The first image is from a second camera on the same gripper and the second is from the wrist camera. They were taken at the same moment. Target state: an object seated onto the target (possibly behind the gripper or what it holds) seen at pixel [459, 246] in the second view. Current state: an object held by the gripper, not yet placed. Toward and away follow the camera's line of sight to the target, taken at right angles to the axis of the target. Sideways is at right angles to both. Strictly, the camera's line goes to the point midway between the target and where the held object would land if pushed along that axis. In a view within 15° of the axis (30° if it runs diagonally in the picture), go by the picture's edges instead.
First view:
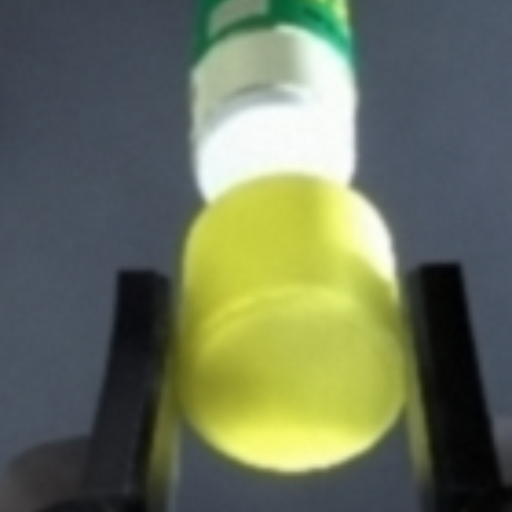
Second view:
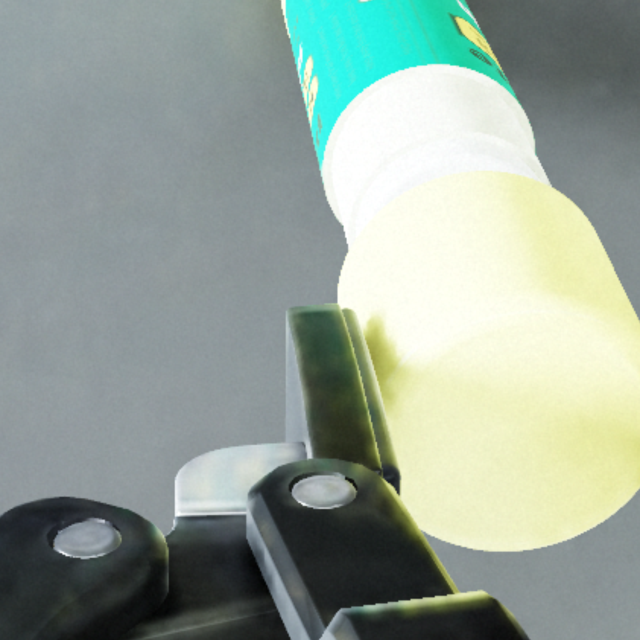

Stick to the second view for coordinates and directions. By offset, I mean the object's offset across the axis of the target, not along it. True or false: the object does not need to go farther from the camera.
False

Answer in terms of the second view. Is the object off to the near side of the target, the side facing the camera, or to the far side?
near

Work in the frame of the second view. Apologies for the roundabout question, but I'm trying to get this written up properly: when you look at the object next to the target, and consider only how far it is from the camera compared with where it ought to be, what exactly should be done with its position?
Move it farther from the camera
